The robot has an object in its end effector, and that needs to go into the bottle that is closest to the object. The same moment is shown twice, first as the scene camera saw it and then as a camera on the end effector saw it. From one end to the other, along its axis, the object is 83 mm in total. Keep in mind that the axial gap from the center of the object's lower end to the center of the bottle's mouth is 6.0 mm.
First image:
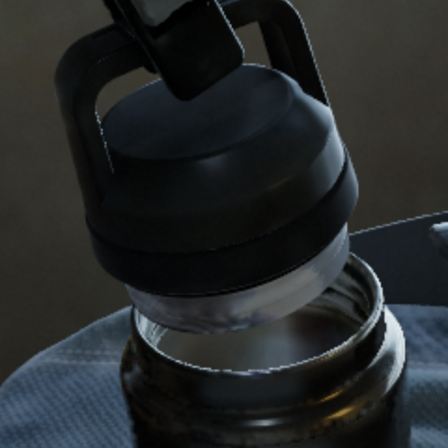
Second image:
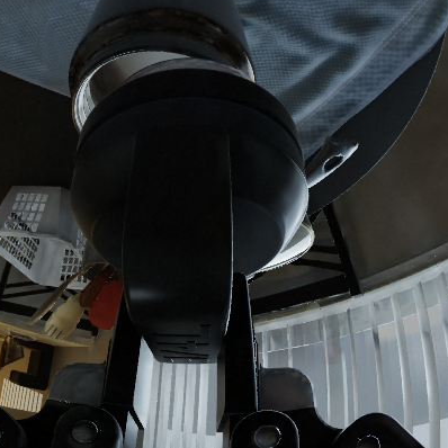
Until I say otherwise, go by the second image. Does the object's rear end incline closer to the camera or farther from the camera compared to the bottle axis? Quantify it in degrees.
7.6 degrees closer
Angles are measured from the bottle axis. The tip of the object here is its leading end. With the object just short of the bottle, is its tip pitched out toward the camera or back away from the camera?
Back away from the camera
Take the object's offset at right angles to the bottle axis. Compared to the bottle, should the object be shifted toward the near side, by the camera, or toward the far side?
Toward the far side, 1.0 mm.
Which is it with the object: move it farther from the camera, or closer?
Move it farther from the camera, 1.0 mm.
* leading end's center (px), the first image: (237,261)
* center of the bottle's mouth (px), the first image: (255,298)
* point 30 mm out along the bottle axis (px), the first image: (244,209)
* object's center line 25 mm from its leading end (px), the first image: (217,192)
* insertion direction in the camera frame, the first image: [0.14, 0.88, 0.46]
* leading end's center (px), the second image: (188,134)
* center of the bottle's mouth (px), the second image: (158,123)
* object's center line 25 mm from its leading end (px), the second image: (188,180)
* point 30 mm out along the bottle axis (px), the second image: (153,184)
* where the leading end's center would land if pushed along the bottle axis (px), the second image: (188,123)
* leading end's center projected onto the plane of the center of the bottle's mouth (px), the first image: (239,278)
